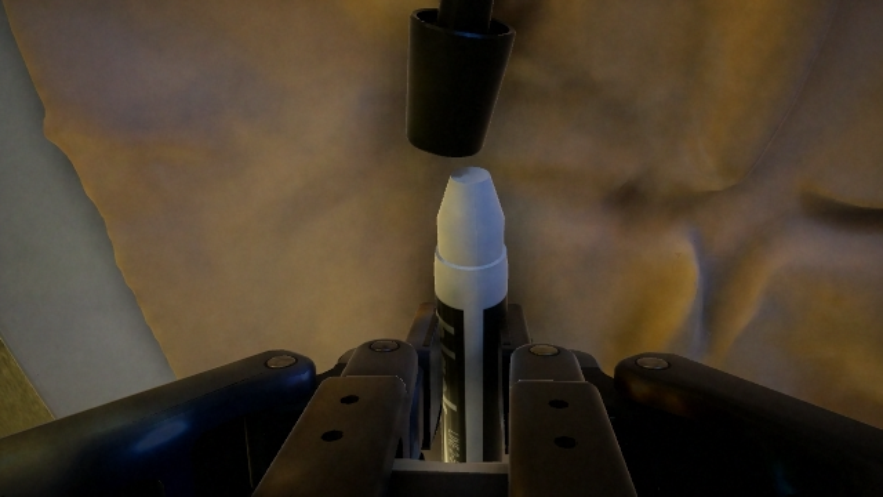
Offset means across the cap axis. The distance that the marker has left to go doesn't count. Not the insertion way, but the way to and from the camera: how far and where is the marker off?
2.7 mm too close to the camera

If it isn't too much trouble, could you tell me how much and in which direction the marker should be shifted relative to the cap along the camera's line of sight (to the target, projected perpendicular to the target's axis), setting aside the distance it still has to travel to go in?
2.7 mm away from the camera

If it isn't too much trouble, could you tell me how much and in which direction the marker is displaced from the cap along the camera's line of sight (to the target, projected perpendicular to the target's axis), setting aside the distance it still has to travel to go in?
2.7 mm toward the camera

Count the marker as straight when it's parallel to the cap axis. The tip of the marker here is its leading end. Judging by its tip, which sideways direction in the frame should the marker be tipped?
Right

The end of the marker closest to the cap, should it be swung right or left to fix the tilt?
It should be swung right.

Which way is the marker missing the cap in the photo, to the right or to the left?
It's missing it to the right.
